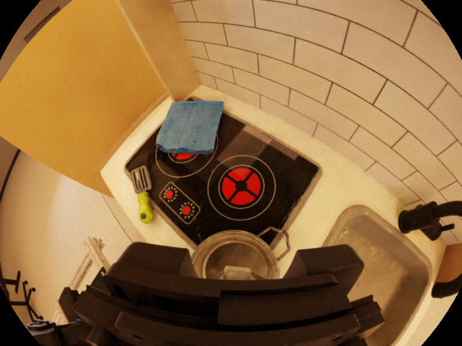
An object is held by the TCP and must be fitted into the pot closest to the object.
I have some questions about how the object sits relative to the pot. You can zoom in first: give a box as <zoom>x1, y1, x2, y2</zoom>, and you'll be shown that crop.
<zoom>100, 156, 290, 346</zoom>
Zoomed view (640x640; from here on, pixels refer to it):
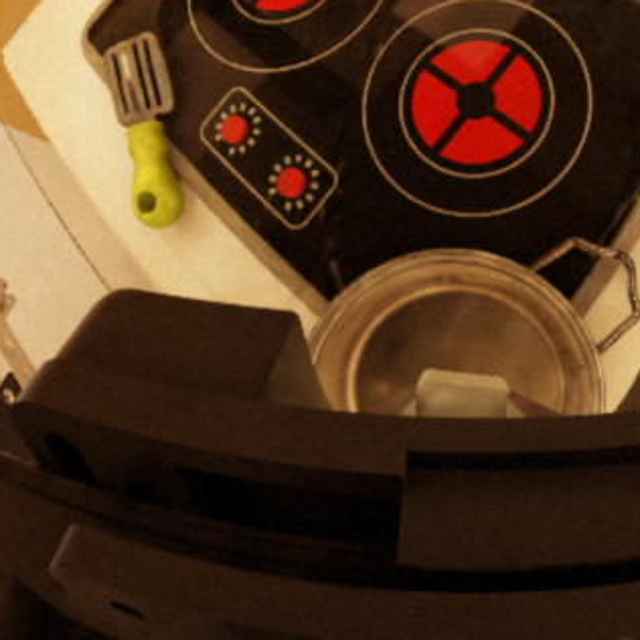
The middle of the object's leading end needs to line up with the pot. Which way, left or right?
Left
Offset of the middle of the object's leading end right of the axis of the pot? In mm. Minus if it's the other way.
+6.6
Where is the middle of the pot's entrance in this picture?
(444, 403)
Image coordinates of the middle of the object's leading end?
(460, 411)
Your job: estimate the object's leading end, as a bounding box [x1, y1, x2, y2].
[414, 367, 506, 452]
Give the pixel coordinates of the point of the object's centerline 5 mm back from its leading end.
(459, 414)
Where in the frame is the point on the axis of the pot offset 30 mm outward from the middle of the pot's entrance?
(426, 423)
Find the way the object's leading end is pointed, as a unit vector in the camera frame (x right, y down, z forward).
[0.04, 0.36, 0.93]
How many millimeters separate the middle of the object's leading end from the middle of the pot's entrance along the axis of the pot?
Unclear when looking along the axis: probably 7 to 28 mm. A look from the side would help.
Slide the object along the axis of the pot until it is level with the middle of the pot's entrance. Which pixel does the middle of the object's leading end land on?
(465, 403)
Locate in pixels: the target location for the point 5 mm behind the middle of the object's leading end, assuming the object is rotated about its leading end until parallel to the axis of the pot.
(457, 414)
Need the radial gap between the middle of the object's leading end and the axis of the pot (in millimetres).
6.6
